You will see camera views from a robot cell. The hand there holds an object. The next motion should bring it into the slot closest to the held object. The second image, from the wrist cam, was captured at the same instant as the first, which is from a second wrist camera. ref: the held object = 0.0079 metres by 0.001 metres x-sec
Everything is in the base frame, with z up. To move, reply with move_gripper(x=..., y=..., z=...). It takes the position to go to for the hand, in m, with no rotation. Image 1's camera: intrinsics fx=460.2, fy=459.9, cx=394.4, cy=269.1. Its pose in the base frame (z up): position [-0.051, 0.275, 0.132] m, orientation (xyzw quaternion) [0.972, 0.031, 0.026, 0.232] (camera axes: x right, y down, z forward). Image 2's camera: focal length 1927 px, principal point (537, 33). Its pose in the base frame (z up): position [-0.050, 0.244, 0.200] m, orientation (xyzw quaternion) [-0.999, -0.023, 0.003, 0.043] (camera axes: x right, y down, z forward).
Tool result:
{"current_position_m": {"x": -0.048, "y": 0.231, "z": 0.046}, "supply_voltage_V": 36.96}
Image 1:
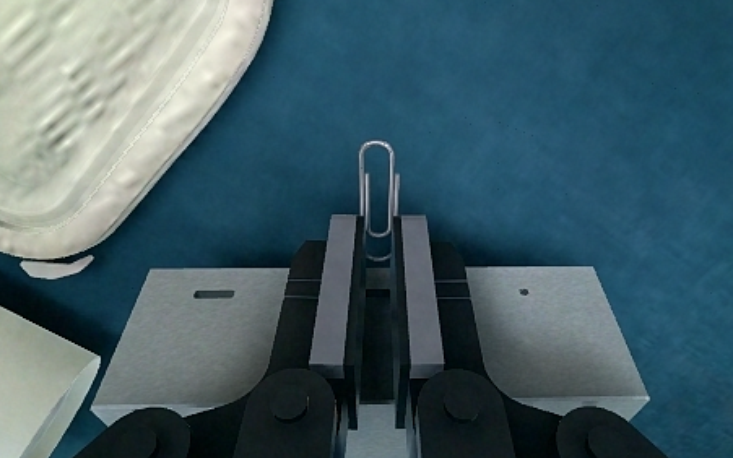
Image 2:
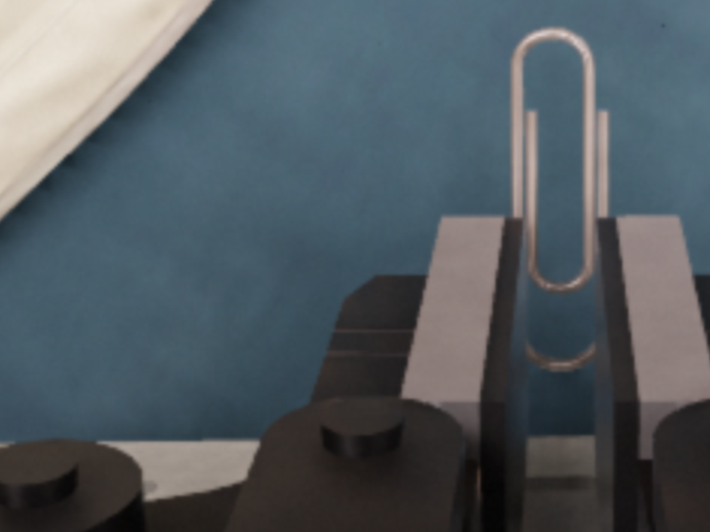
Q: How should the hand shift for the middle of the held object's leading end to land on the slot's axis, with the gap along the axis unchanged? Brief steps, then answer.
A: Now at {"x": -0.048, "y": 0.231, "z": 0.046}
Move by {"x": -0.002, "y": -0.001, "z": 0.002}
x: -0.048 - 0.002 = -0.050
y: 0.231 - 0.001 = 0.230
z: 0.046 + 0.002 = 0.048
Final answer: move_gripper(x=-0.050, y=0.230, z=0.048)

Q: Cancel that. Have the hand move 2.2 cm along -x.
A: move_gripper(x=-0.070, y=0.231, z=0.046)
